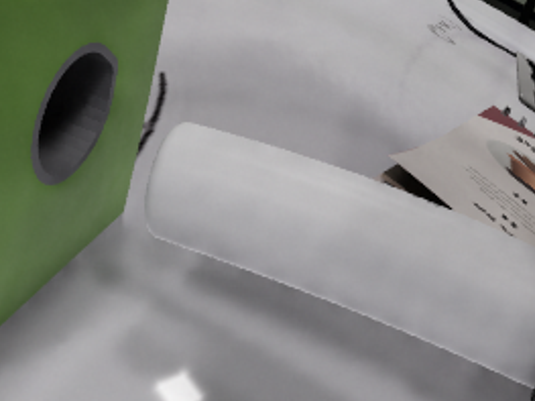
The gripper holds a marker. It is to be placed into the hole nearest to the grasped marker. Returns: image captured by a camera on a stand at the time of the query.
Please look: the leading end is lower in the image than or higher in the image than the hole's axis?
Lower

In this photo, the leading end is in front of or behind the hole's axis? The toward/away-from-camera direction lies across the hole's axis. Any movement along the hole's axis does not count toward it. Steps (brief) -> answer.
Leading end at [164, 177], hole at [78, 113]
Gap along the axis ≈ 11.5 mm
Pushed straight in, it lands at [95, 146]
Its miss has a component of 28.3 px away from the viewer
Scale that way ≈ 2.9 px/mm
Offset = 28.3 / 2.9 = 9.8 mm
=> Behind

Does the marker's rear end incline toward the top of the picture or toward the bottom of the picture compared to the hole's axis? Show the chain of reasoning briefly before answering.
Leading end at [164, 177]
50 mm back along its center line: [501, 302]
If it were straight, that would be at [476, 350]
The difference has a component of 53.6 px toward the top of the picture
At about 7.52 px/mm, that's 53.6 / 7.52 = 7.1 mm
Its rear end leans asin(7.1 / 50) = 8° that way, so its leading end points toward the bottom of the picture
=> Up

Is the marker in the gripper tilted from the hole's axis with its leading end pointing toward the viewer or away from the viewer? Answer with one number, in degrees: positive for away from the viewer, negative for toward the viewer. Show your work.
If it were straight, the marker would be seen about 75° from end-on
It's seen about 73° from end-on
Its rear end leans 75 - 73 = 2° toward the viewer, so its leading end points away from the viewer
=> 2

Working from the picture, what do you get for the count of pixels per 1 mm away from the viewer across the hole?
3.3
